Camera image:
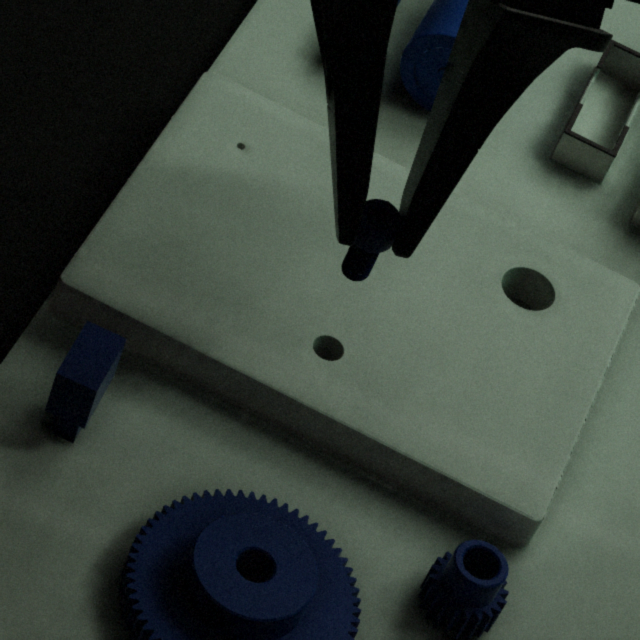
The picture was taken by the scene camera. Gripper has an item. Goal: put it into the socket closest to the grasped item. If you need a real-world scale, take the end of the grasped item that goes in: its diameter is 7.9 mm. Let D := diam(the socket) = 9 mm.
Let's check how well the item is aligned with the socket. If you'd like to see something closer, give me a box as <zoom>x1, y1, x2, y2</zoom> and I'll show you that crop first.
<zoom>190, 150, 480, 440</zoom>
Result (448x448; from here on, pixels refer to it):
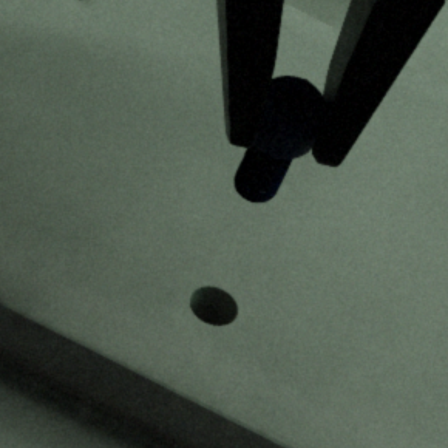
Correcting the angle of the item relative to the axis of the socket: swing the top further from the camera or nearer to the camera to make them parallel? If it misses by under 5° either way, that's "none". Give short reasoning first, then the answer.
Lower end at [255, 184]
20 mm back along its center line: [281, 128]
If it were straight, that would be at [288, 109]
The difference has a component of 18.5 px nearer to the camera
At about 4.04 px/mm, that's 18.5 / 4.04 = 4.6 mm
Its top leans asin(4.6 / 20) = 13° that way, so its lower end points further from the camera
Answer: Further
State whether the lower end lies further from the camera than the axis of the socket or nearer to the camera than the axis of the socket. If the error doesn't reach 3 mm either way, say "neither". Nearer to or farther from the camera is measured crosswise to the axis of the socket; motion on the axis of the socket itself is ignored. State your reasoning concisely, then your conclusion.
Lower end at [255, 184], socket at [213, 305]
Gap along the axis ≈ 34.9 mm
Pushed straight in, it lands at [201, 308]
Its miss has a component of 8.0 px nearer to the camera
Scale that way ≈ 4.0 px/mm
Offset = 8.0 / 4.0 = 2.0 mm
Answer: neither
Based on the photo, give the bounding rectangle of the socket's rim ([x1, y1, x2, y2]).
[190, 286, 237, 324]
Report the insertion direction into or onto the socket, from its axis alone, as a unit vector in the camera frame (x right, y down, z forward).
[-0.27, 0.63, 0.72]
